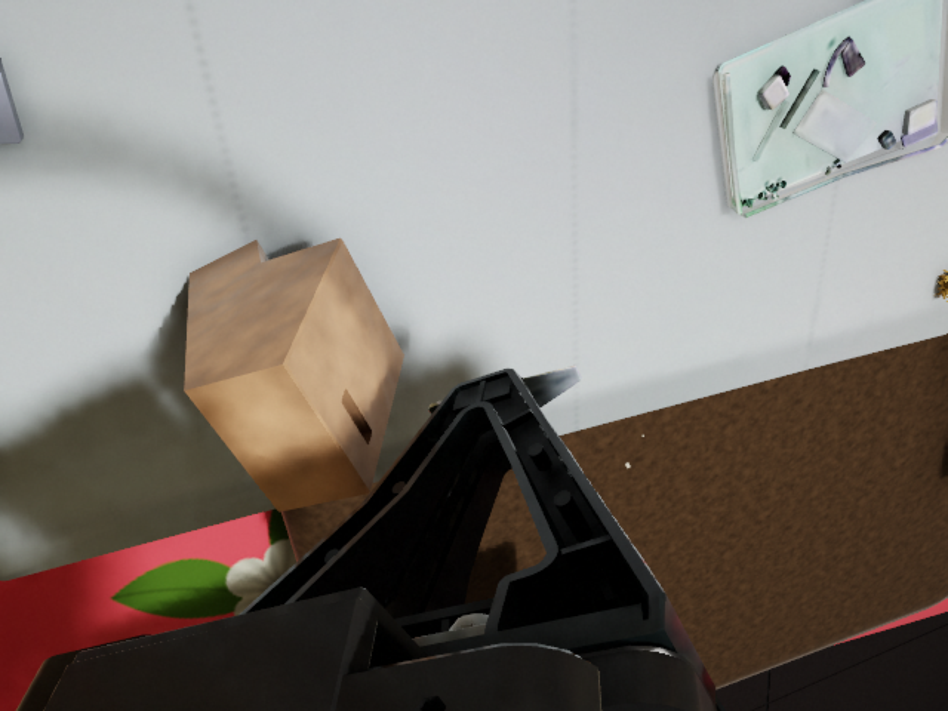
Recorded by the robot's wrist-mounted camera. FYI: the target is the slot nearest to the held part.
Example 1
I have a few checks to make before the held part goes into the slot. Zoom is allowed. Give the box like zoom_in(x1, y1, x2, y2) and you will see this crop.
zoom_in(300, 220, 690, 610)
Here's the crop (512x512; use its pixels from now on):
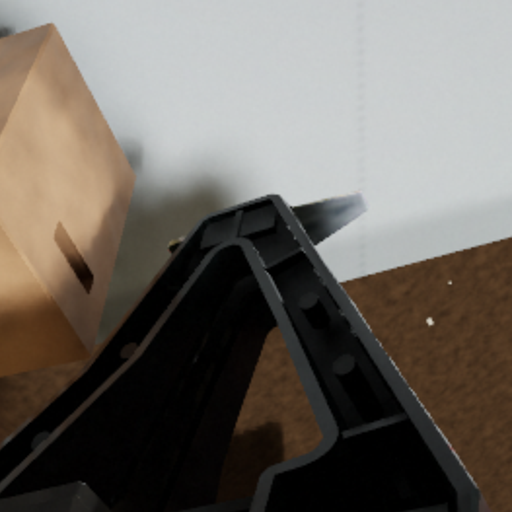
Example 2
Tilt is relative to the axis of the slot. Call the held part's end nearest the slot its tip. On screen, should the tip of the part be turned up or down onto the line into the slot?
up
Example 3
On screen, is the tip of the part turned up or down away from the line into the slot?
down
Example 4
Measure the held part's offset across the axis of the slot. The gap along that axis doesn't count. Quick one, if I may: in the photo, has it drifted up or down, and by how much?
Down, 5 mm
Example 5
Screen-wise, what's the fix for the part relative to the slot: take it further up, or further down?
Take it further up on the screen.
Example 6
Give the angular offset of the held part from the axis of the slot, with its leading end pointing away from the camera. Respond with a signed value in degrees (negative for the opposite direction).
0.4
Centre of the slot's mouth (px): [74, 258]
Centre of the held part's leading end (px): [180, 265]
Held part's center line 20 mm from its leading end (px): [295, 226]
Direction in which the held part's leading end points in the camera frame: [-0.91, 0.32, 0.27]
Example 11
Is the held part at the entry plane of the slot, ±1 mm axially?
No
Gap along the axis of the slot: 18 mm
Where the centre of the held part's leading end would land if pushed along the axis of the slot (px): [79, 288]
